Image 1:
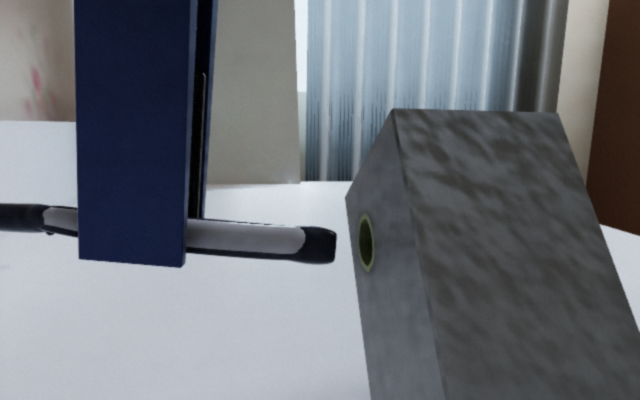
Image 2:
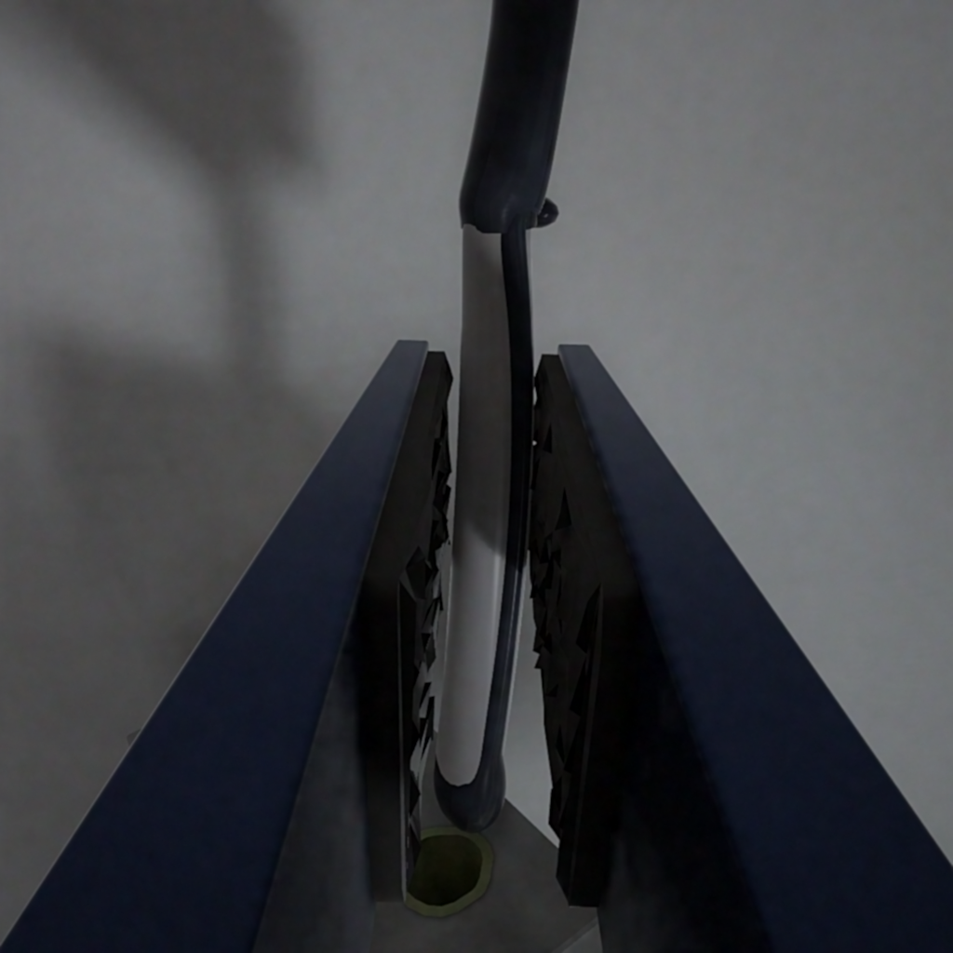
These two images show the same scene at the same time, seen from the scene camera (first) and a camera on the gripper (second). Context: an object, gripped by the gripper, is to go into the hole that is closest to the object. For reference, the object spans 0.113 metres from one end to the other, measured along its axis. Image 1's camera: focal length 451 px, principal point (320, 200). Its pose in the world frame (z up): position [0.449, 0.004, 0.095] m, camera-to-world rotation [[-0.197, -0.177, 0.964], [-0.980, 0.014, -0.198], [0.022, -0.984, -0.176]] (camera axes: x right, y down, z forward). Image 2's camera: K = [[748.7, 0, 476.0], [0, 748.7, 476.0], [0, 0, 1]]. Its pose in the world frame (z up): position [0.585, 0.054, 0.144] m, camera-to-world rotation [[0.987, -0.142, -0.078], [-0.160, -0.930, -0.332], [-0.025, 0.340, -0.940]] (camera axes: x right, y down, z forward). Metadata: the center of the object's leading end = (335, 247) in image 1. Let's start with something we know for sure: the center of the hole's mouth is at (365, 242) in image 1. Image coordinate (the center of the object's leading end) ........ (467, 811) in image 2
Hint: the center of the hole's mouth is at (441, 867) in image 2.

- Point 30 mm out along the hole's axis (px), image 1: (254, 246)
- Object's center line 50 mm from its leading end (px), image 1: (158, 230)
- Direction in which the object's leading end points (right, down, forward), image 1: [1.00, 0.10, 0.01]
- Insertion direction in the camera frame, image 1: [0.98, -0.01, 0.20]
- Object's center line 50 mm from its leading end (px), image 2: (485, 498)
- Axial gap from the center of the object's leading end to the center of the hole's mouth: 7.2 mm
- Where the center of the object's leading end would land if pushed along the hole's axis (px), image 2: (475, 849)
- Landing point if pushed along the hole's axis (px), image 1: (359, 246)

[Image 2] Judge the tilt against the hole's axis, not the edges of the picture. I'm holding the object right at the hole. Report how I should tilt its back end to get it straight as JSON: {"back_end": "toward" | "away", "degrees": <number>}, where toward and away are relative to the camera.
{"back_end": "away", "degrees": 7}

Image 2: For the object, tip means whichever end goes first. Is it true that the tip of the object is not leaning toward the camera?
Yes

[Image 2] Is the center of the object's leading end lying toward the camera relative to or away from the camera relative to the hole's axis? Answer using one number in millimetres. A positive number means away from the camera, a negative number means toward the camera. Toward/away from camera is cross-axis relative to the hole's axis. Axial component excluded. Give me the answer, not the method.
1.5

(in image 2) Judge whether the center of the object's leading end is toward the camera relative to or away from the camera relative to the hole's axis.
Away

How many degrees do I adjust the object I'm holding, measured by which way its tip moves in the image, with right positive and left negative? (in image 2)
11°

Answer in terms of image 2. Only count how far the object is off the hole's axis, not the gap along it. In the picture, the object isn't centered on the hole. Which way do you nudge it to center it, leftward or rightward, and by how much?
Leftward, 5.5 mm
